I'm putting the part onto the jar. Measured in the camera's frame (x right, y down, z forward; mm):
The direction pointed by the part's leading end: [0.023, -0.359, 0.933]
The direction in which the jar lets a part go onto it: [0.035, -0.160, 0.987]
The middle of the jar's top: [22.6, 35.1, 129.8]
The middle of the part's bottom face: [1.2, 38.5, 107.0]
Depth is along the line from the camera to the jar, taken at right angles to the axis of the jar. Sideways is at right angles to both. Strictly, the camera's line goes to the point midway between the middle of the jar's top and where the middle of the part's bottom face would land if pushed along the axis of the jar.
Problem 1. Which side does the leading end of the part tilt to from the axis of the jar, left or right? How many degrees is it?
1° right
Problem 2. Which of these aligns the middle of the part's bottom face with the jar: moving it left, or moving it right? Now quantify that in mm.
20.3 mm right
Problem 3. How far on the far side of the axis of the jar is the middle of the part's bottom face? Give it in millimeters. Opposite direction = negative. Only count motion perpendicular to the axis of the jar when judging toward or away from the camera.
-3.2
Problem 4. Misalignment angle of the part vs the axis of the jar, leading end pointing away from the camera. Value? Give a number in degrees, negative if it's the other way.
-12
